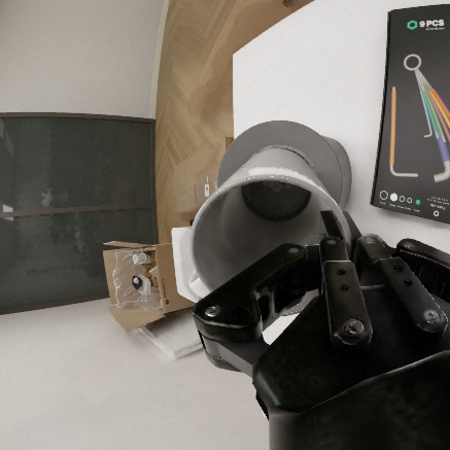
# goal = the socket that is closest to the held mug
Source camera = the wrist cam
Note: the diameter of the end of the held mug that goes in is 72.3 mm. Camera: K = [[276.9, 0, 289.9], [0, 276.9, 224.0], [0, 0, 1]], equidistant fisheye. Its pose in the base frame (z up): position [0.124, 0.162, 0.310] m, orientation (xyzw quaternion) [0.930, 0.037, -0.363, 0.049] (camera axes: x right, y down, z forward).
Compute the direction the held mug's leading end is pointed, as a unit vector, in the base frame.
[-0.67, 0.30, -0.68]

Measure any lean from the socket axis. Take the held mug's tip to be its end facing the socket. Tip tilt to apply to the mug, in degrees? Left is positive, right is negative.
-2°

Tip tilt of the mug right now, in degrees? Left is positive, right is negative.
+2°
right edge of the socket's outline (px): (314, 183)
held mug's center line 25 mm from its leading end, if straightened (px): (274, 188)
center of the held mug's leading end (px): (276, 185)

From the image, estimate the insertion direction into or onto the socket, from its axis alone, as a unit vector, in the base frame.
[-0.67, 0.10, -0.74]
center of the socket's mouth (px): (279, 183)

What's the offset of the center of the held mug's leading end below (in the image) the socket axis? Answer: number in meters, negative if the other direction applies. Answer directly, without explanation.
0.0001
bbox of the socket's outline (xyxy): [244, 148, 314, 218]

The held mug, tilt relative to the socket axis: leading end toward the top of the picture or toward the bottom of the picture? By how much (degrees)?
12° up

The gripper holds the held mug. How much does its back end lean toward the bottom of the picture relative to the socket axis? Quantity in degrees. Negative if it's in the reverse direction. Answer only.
12
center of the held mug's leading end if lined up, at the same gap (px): (277, 185)
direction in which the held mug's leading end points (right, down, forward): [-0.02, -0.41, 0.91]
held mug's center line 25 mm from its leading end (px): (275, 194)
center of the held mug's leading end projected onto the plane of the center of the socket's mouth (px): (278, 183)
